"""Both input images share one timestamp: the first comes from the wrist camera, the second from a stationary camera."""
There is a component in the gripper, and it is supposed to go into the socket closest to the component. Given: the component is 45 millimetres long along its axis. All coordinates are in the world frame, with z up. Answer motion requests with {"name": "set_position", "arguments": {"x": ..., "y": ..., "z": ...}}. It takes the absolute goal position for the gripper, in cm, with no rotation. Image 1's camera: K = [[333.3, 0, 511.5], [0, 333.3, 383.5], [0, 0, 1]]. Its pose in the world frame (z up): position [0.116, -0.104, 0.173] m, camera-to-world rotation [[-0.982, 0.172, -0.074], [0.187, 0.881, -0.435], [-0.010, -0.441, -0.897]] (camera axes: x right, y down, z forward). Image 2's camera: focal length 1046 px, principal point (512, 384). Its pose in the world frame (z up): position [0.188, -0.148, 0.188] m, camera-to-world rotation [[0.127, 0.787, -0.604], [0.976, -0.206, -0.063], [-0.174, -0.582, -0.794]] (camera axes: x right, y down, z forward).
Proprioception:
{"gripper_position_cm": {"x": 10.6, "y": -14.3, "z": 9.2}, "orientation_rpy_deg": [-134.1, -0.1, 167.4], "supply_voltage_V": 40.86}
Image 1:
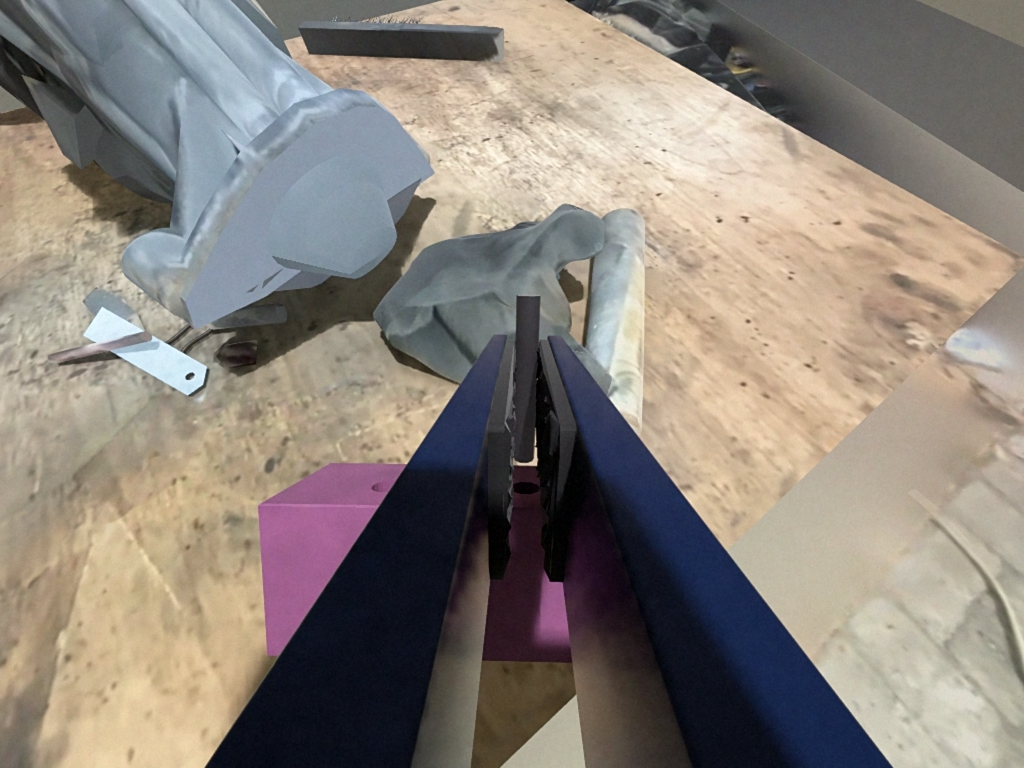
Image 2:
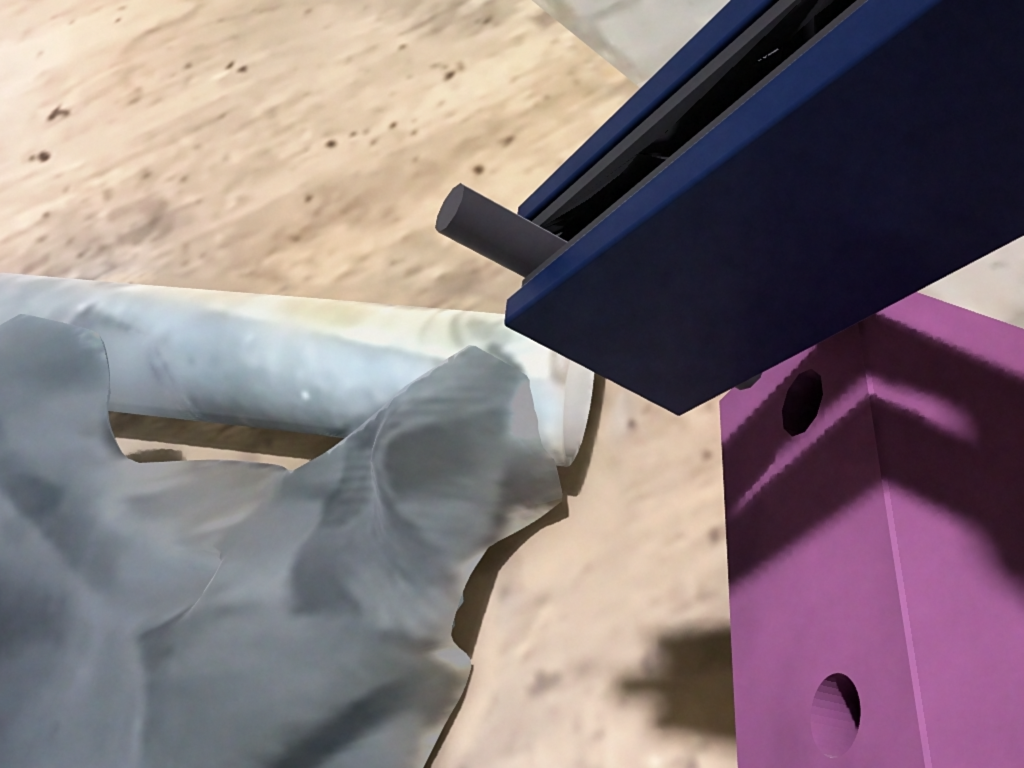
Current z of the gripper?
9.2
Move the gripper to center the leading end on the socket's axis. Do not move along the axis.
{"name": "set_position", "arguments": {"x": 10.5, "y": -14.5, "z": 8.9}}
